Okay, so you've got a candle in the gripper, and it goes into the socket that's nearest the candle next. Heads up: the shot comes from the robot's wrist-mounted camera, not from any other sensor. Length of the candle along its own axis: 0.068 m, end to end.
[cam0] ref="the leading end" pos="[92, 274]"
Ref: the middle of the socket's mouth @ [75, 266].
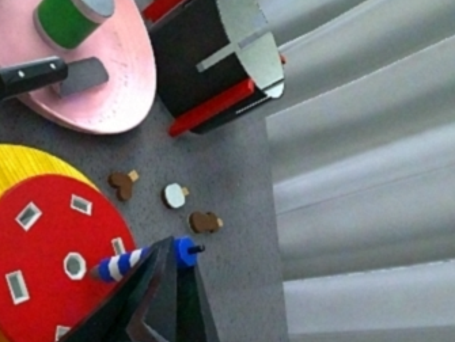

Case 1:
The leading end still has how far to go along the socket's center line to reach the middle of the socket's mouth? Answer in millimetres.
9 mm
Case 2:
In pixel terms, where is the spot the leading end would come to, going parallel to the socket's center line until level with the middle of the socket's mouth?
[82, 277]
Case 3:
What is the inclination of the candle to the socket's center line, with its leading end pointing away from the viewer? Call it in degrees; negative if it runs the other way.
0
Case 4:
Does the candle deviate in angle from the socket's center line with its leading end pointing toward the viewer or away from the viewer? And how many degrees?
0°
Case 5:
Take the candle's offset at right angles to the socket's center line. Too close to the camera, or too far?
Too far.
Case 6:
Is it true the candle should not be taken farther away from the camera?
Yes
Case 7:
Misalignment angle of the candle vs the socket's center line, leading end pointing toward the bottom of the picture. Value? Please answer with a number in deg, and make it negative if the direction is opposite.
0
